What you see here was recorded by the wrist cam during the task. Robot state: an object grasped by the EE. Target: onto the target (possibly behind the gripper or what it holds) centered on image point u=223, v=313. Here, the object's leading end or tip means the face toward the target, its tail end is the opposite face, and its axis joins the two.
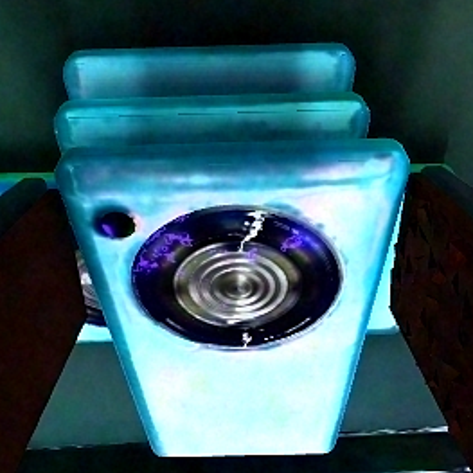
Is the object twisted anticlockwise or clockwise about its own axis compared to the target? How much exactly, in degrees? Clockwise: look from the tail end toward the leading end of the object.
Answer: anticlockwise, 0.5°
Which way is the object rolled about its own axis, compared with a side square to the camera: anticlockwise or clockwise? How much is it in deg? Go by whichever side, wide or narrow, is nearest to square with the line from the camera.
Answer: anticlockwise, 0.9°
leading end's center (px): (239, 337)
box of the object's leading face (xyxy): [54, 133, 408, 439]
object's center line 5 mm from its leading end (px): (239, 355)
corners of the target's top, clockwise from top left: (51, 124), (370, 114), (313, 412), (146, 417)
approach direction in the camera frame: [-0.03, -0.75, 0.66]
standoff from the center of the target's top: 7.5 mm
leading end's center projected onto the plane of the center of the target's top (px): (238, 312)
